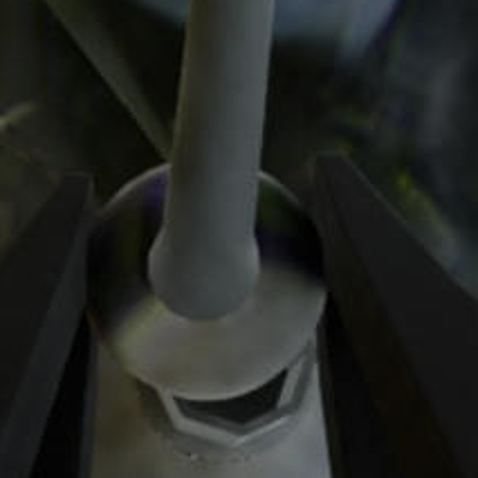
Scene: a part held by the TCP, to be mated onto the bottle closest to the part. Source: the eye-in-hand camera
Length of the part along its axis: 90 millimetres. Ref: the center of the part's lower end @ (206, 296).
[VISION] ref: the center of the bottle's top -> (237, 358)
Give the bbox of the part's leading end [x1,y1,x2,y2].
[100, 194, 312, 400]

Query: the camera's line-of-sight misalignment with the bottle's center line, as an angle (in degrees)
12

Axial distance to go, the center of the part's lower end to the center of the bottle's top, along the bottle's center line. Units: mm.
Hard to tell from nearly end-on: roughly 0 to 14 mm. A side view would settle it.

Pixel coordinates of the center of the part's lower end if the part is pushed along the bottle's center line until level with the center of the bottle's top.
(201, 309)

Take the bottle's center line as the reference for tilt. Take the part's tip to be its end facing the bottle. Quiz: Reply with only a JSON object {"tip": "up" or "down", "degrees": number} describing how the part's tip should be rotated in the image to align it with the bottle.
{"tip": "down", "degrees": 7}

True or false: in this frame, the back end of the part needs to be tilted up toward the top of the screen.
True

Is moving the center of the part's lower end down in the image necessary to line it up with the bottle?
Yes

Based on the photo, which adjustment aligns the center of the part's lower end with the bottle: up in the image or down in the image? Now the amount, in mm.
6 mm down

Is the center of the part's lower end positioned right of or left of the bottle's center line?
Left

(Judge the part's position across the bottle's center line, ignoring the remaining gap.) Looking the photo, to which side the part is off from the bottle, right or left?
Left
